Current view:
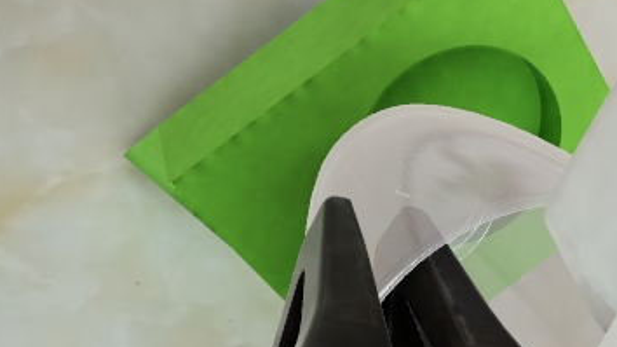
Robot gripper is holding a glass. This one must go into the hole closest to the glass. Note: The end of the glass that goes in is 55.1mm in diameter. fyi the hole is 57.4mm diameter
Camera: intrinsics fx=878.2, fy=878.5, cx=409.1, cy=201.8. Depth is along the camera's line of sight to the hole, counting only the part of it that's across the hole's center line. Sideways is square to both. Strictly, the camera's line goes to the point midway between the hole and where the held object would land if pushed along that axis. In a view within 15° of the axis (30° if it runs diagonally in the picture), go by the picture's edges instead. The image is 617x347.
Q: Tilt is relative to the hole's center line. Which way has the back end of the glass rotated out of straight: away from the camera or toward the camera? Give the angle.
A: Toward the camera, 3°
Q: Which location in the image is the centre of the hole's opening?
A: (461, 151)
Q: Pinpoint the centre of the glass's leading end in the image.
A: (406, 192)
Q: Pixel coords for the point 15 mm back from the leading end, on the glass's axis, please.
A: (423, 218)
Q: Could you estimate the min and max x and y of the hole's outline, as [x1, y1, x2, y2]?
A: [355, 45, 561, 246]
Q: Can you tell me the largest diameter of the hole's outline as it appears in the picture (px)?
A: 221
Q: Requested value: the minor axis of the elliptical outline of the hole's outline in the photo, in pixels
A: 184
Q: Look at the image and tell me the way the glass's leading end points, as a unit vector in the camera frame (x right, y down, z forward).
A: [-0.28, -0.43, 0.86]
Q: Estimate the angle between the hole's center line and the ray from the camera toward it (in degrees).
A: 33
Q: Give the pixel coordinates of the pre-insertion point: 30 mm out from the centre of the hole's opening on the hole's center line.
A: (508, 204)
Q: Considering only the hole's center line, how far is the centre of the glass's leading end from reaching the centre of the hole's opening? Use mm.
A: 5 mm
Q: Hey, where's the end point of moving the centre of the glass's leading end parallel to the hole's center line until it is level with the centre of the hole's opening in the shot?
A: (400, 183)
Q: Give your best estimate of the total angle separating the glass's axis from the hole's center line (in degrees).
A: 3
